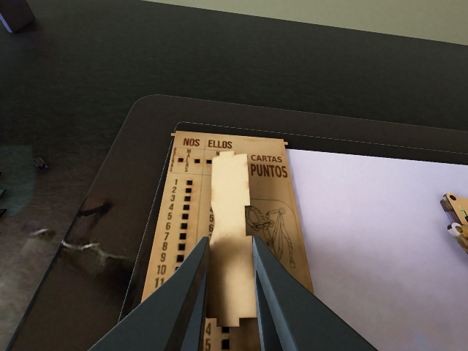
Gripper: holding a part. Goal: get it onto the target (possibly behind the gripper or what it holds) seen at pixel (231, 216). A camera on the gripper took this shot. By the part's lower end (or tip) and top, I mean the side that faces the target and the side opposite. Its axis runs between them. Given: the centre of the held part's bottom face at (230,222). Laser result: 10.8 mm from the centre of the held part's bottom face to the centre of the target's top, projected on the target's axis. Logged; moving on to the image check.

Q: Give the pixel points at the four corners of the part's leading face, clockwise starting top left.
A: (213,155), (247,152), (257,325), (207,326)
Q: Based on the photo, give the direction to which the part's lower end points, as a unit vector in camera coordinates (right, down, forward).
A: [0.12, 0.50, 0.86]
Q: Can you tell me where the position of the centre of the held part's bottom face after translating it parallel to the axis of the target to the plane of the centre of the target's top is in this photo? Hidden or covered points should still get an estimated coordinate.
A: (229,230)
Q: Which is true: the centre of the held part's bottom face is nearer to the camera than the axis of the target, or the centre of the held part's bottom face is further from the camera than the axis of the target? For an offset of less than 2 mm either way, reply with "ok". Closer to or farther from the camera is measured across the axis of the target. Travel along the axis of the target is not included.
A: nearer
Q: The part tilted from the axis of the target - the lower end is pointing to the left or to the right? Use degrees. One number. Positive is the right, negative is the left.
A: 12
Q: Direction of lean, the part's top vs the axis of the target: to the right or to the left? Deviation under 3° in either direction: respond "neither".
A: left
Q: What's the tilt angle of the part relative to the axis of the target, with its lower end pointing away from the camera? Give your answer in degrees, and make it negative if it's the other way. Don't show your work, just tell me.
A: 8
